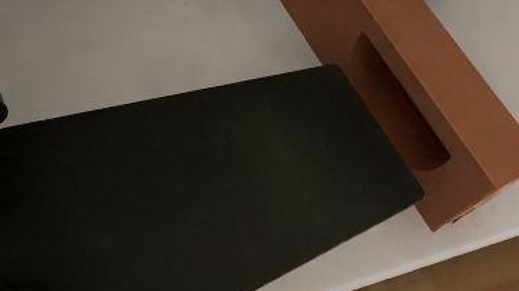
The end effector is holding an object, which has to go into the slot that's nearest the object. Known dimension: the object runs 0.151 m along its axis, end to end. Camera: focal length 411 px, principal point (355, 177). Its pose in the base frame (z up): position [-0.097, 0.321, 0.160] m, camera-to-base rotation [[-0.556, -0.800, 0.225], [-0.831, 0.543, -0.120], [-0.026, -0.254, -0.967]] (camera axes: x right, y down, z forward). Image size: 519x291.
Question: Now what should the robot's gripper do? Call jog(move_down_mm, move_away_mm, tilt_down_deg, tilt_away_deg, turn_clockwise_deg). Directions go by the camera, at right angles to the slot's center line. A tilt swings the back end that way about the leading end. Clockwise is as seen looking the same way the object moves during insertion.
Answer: jog(-5.8, 2.2, -1, -1, 0)

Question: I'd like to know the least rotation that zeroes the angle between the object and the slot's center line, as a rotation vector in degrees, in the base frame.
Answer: [1, 0, -1]

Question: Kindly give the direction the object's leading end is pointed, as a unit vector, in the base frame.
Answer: [-0.03, -0.86, -0.51]

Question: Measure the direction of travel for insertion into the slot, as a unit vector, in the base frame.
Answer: [-0.04, -0.85, -0.52]

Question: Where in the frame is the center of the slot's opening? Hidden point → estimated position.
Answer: (389, 110)

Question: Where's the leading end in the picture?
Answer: (368, 141)

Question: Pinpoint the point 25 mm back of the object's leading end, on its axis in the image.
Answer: (278, 174)

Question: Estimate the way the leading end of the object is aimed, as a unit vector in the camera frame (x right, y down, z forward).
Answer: [0.75, -0.32, 0.59]

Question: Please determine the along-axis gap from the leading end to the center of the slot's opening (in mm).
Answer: 11.9

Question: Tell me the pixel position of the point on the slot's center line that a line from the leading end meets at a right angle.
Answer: (355, 120)

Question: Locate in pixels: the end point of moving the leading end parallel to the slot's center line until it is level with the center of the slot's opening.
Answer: (402, 129)

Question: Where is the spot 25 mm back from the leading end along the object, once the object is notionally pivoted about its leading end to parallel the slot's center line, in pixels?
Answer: (278, 172)
